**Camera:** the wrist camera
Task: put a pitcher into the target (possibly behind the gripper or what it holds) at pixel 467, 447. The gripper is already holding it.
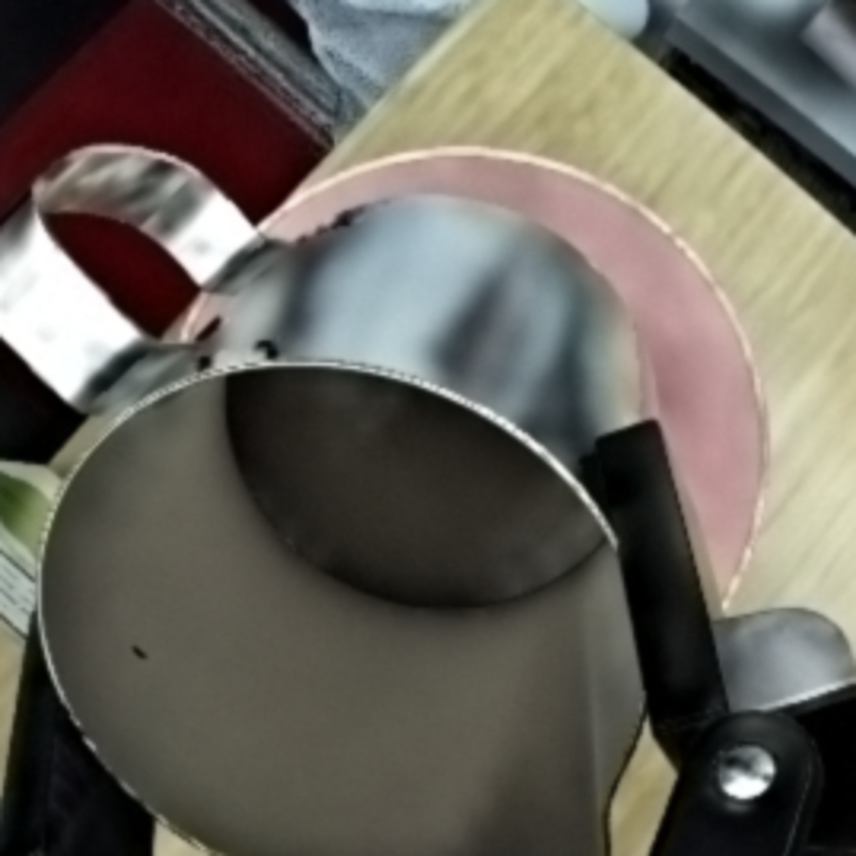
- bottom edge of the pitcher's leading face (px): (446, 611)
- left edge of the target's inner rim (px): (164, 443)
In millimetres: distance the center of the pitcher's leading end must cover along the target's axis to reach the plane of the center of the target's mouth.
Can't tell exactly from nearly end-on: probably 10 to 35 mm. A side view would help.
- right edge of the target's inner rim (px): (762, 442)
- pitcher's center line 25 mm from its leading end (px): (411, 468)
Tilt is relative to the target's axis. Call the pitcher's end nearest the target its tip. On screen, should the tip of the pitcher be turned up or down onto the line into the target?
down
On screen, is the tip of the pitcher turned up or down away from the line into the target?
up
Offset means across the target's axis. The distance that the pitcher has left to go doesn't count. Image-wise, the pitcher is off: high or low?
High
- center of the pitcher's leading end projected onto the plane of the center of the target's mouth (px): (430, 427)
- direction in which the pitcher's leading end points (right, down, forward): [0.14, -0.21, 0.97]
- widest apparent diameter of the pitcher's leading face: 440 px
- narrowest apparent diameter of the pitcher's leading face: 409 px
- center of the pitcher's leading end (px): (434, 415)
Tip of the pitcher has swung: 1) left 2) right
2
